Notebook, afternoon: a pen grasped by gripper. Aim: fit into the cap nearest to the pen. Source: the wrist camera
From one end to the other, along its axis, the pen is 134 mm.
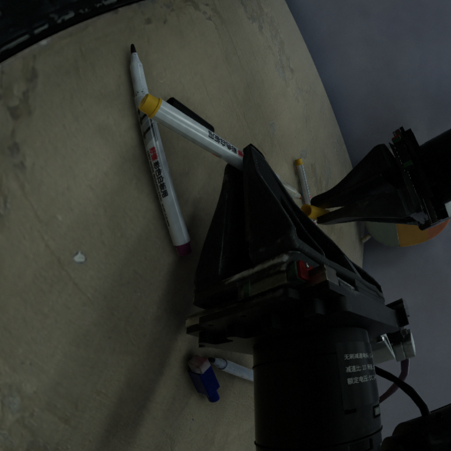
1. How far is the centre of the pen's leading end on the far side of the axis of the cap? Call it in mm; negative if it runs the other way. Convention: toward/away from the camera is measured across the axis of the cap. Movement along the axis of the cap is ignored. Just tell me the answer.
-1
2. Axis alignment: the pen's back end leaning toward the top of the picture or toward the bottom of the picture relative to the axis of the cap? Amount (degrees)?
9° up
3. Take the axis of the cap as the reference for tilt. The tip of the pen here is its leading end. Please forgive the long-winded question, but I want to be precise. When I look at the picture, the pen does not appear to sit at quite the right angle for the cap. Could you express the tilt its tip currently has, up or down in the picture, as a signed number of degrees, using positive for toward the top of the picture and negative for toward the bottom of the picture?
-9°
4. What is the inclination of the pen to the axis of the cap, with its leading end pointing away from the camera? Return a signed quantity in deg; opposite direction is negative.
-8
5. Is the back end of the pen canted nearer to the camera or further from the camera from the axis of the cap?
further
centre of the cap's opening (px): (305, 210)
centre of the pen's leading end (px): (301, 198)
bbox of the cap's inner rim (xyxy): [300, 205, 310, 216]
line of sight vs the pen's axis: 39°
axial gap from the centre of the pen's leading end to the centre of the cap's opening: 13 mm
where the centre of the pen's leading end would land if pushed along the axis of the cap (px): (309, 201)
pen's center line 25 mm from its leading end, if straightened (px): (284, 192)
